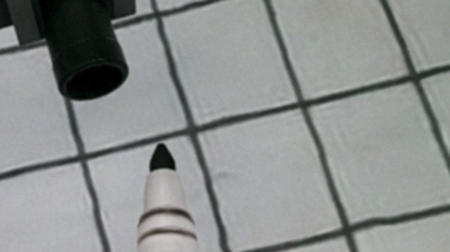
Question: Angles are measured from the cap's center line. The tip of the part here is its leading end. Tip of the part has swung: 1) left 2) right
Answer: 2
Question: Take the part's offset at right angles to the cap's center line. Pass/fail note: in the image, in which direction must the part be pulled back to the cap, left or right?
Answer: Left
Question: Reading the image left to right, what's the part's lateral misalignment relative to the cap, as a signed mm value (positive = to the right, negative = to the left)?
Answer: +9.3 mm
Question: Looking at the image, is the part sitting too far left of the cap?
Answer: No
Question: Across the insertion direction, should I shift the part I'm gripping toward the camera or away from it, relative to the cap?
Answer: I should shift it away from the camera.
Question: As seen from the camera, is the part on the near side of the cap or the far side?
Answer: near
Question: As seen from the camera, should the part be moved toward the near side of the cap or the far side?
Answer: far
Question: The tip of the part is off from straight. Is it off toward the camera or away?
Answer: away
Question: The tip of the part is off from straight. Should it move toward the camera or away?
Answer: toward
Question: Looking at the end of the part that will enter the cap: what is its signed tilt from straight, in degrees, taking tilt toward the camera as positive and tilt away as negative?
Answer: -9°
